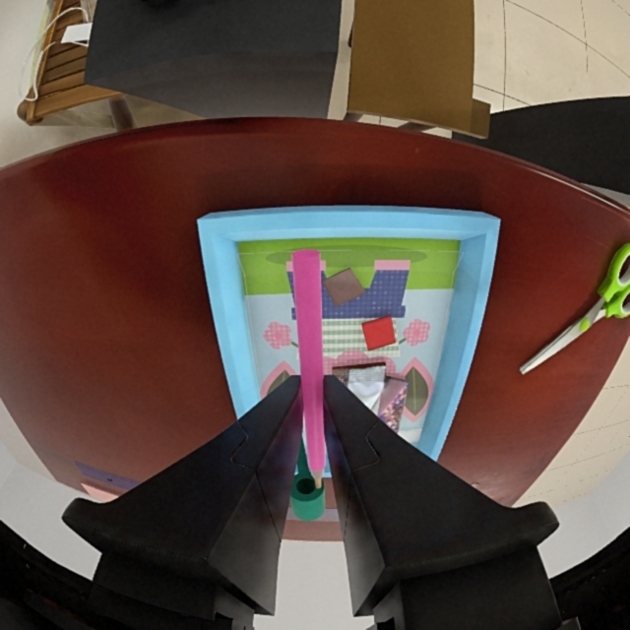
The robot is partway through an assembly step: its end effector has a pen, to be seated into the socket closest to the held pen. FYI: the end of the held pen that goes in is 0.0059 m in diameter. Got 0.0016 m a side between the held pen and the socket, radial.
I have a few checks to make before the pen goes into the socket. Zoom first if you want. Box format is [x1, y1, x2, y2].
[270, 430, 370, 530]
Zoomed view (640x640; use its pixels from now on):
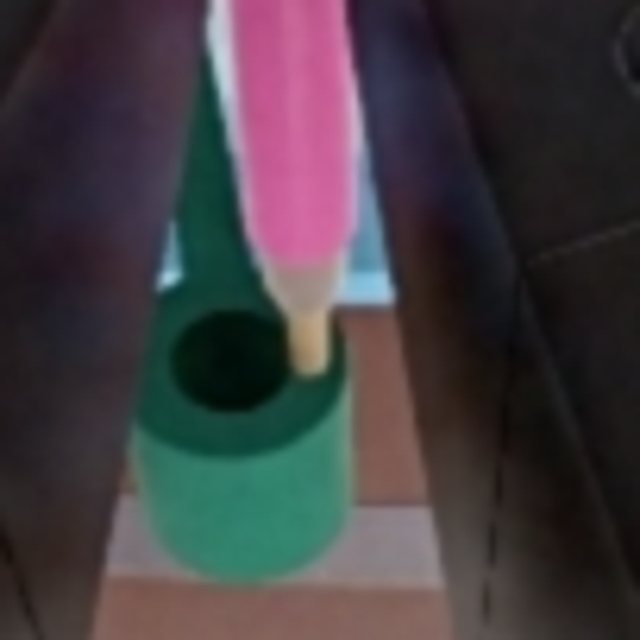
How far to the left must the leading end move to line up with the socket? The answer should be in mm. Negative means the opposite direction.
5.7
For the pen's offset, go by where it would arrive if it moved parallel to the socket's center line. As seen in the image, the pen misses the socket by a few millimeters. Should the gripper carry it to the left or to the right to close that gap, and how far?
To the left, 5.7 mm
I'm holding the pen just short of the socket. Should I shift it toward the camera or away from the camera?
I should shift it away from the camera.
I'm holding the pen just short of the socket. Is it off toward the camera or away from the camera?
It's off toward the camera.
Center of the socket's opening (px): (231, 360)
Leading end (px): (309, 360)
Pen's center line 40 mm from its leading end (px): (290, 22)
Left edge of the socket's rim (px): (168, 364)
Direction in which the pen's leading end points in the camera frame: [0.04, 0.88, 0.47]
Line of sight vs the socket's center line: 31°
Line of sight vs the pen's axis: 30°
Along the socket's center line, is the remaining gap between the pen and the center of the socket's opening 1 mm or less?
Yes
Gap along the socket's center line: 0.7 mm
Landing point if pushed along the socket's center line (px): (310, 365)
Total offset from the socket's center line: 5.8 mm
